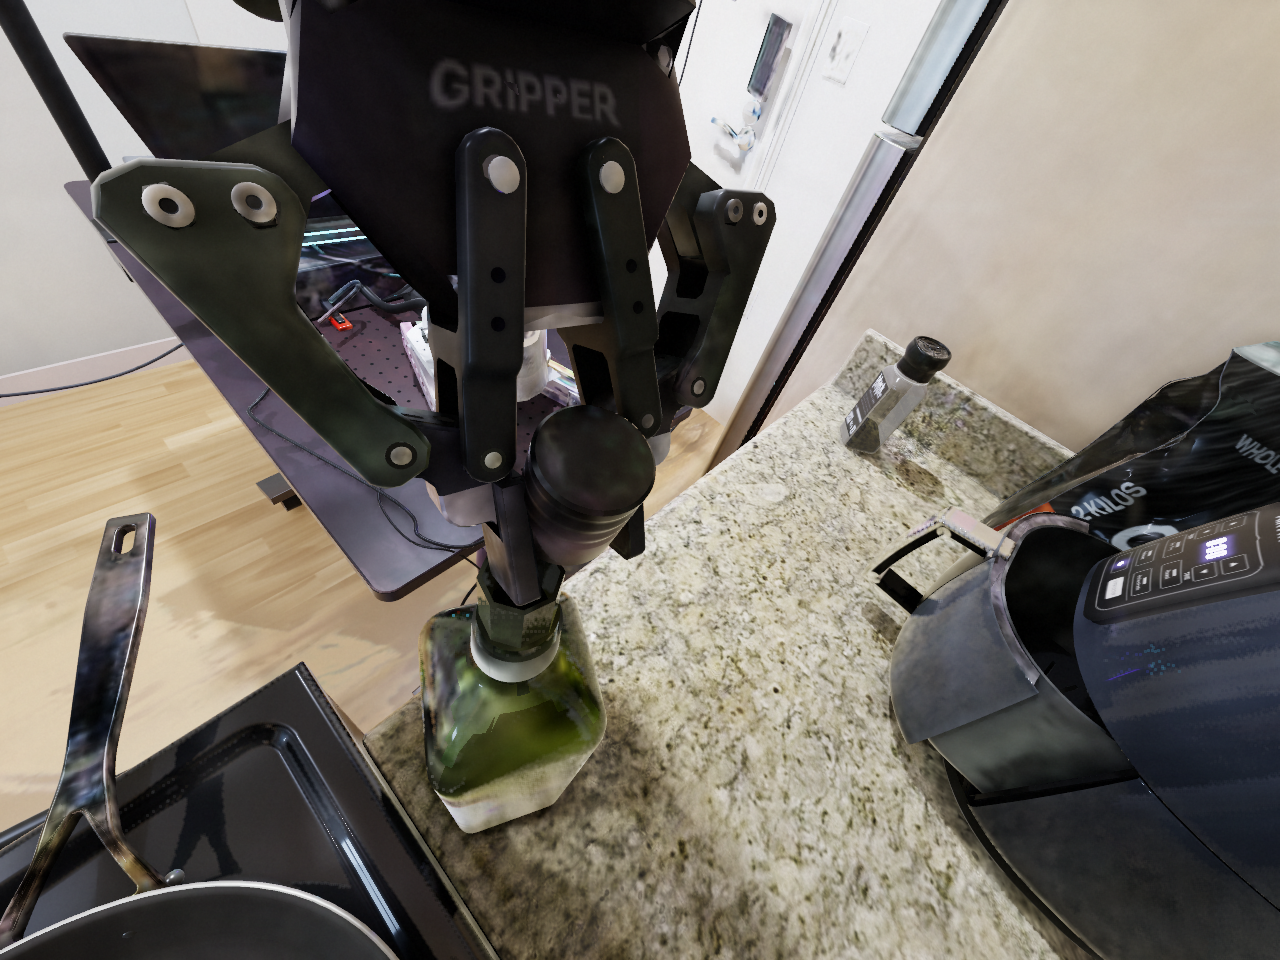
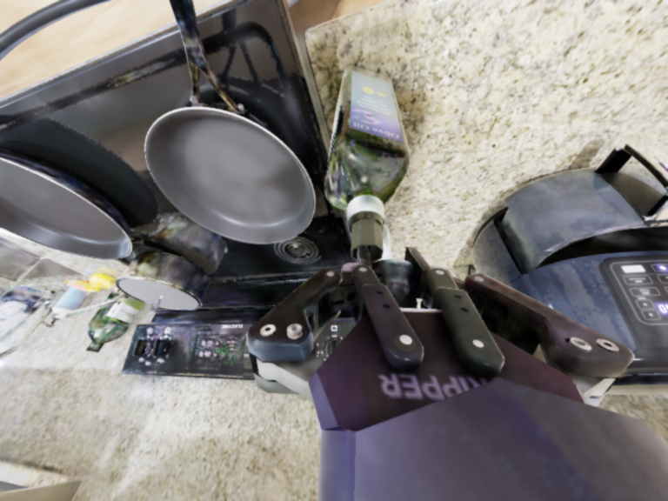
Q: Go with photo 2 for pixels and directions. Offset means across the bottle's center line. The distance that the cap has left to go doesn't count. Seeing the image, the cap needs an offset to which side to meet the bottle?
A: The left

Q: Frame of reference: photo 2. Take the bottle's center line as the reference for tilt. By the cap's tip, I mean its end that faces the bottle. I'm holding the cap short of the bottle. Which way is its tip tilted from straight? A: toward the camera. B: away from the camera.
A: A

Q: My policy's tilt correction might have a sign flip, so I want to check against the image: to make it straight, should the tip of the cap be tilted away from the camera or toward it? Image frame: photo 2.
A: The tip should be tilted away from the camera.

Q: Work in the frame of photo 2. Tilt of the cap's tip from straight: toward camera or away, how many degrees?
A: Toward, 12°

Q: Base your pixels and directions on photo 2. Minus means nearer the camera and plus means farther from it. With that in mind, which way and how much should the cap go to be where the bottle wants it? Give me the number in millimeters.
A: +2.7 mm
